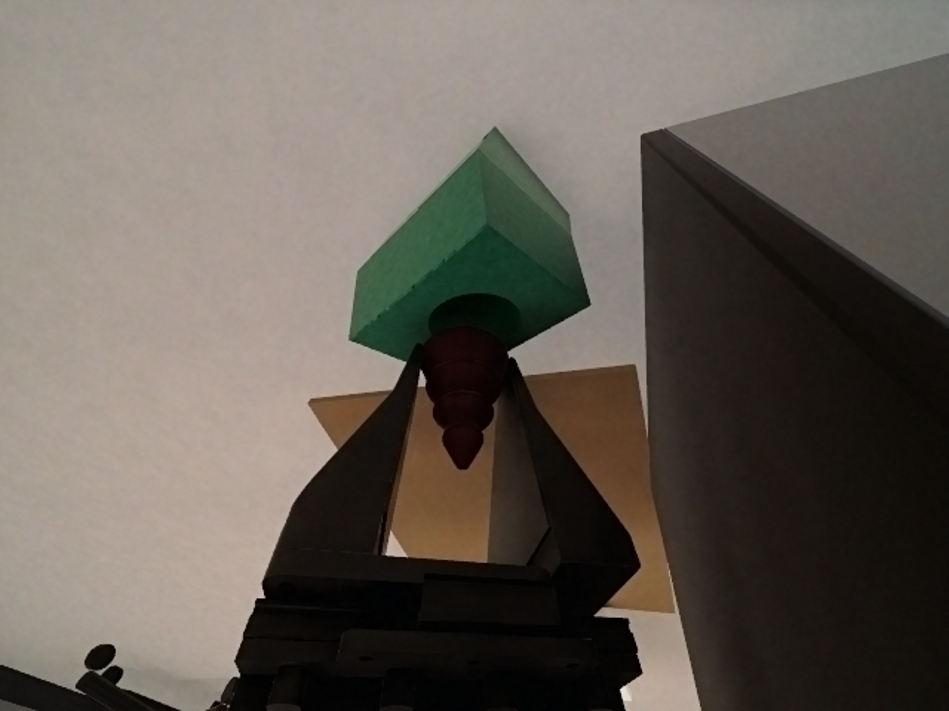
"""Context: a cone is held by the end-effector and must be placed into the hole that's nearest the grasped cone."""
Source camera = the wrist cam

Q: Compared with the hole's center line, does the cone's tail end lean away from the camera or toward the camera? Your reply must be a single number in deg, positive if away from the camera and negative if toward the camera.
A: -12.8
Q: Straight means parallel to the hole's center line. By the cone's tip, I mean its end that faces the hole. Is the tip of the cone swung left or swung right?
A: It's swung right.
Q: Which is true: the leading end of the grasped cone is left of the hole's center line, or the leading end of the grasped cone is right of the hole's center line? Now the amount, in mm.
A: 5 mm left
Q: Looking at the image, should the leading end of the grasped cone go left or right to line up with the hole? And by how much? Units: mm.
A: 5 mm right
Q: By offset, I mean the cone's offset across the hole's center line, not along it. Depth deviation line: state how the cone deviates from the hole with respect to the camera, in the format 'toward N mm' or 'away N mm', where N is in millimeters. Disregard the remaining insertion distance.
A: away 11 mm
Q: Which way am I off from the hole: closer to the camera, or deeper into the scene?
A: Deeper into the scene.
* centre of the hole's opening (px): (475,324)
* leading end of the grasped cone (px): (464,349)
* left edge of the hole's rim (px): (428,327)
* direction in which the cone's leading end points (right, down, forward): [-0.01, -0.72, 0.70]
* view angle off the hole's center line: 53.9 degrees
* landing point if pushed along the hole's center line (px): (463,340)
